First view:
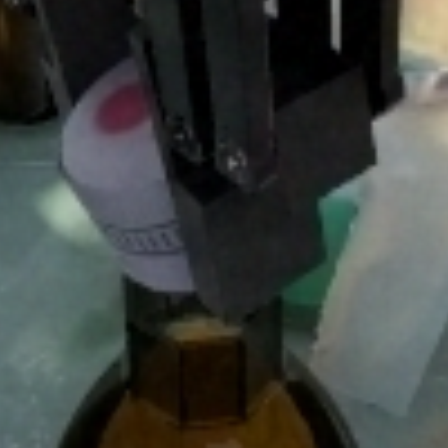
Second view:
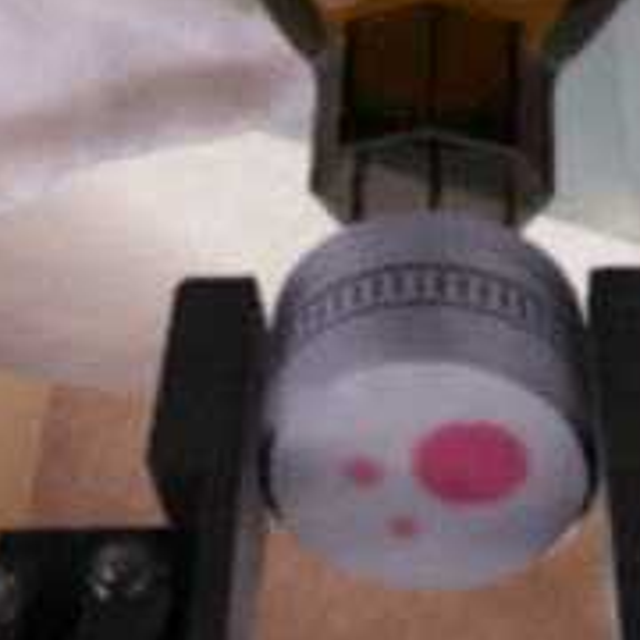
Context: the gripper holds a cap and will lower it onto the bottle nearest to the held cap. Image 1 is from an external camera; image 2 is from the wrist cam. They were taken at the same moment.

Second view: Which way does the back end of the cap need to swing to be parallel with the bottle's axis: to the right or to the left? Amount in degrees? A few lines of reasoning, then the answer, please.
Leading end at [427, 335]
10 mm back along its center line: [427, 411]
If it were straight, that would be at [423, 437]
The difference has a component of 2.3 px to the right
At about 11.32 px/mm, that's 2.3 / 11.32 = 0.2 mm
Its back end leans asin(0.2 / 10) = 1° that way, so its leading end points to the left
So: 1° left

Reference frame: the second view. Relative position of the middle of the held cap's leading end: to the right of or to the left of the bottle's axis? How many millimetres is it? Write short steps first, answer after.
Leading end at [427, 335], bottle at [430, 194]
Gap along the axis ≈ 14.2 mm
Pushed straight on, it lands at [431, 203]
Its miss has a component of 1.3 px to the right
Scale that way ≈ 10.31 px/mm
Offset = 1.3 / 10.31 = 0.1 mm
So: 0.1 mm right

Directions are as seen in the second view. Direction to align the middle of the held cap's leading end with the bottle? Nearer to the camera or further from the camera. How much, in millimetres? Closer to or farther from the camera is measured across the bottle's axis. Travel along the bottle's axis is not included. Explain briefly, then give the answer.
The second view: leading end at [427, 335], bottle at [430, 194]
The first view: leading end at [208, 201], bottle at [201, 287]
Let g be the gap along the axis, d the offset away from the second view's camera, and s the offset to the right in the second view
s ≈ 0.1 mm
In the second view it looks 13.1 mm out along the axis: 0.86 g + 0.5 d = 13.1
In the first view it looks 1.4 mm across the axis (right is positive): 0.9 d - 0.44 s = 1.4
Solving: g = 14.3 mm, d = 1.6 mm
So: 1.6 mm nearer

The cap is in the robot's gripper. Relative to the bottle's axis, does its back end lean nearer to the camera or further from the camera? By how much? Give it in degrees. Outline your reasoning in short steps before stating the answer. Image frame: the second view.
If it were straight, the cap would be seen about 65° from end-on
It's seen about 41° from end-on
Its back end leans 65 - 41 = 24° nearer to the camera, so its leading end points further from the camera
So: 24° nearer

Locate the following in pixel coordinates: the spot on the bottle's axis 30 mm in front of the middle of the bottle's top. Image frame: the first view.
[195, 105]

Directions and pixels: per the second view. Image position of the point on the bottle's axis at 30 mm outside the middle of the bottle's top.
[420, 493]

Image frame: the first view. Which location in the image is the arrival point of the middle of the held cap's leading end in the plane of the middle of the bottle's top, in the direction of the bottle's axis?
[211, 283]
